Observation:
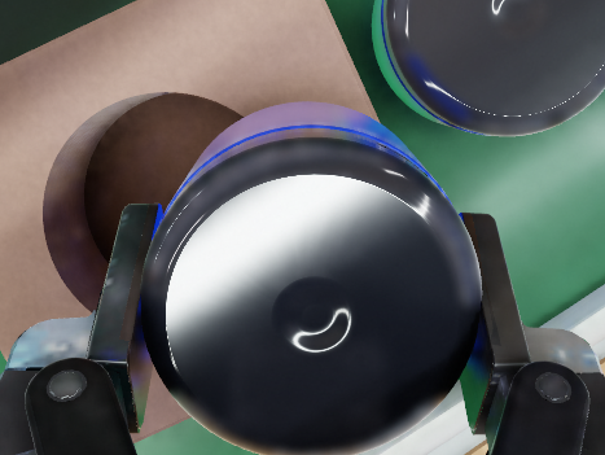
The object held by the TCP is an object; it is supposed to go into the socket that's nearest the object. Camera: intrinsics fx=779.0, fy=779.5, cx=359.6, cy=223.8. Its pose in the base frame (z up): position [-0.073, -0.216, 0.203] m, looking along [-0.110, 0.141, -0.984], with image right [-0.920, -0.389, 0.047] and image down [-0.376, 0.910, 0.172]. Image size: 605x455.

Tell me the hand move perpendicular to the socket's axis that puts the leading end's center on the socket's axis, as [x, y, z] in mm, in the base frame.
[30.4, 11.4, 0.0]
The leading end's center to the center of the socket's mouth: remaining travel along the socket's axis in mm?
Hard to tell from nearly end-on: roughly 0 to 15 mm. A side view would settle it.
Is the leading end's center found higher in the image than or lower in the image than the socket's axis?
lower
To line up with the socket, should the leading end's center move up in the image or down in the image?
up
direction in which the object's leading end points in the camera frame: [-0.08, -0.26, 0.96]
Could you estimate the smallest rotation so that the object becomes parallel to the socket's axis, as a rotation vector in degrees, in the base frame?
[4, 4, 0]
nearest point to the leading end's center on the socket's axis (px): (166, 225)
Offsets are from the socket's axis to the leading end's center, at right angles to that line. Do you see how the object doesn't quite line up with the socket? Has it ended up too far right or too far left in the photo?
It's ended up too far right.
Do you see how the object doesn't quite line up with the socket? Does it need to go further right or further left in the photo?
It needs to go further left.
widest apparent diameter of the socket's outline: 258 px
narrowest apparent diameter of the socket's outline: 246 px
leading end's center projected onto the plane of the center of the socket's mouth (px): (308, 225)
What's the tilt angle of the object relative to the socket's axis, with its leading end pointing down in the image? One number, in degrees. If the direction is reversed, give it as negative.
-5
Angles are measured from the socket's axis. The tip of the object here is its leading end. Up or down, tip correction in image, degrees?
Down 5°
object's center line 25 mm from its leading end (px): (310, 263)
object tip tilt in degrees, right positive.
-2
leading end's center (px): (308, 230)
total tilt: 6°
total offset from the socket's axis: 32 mm
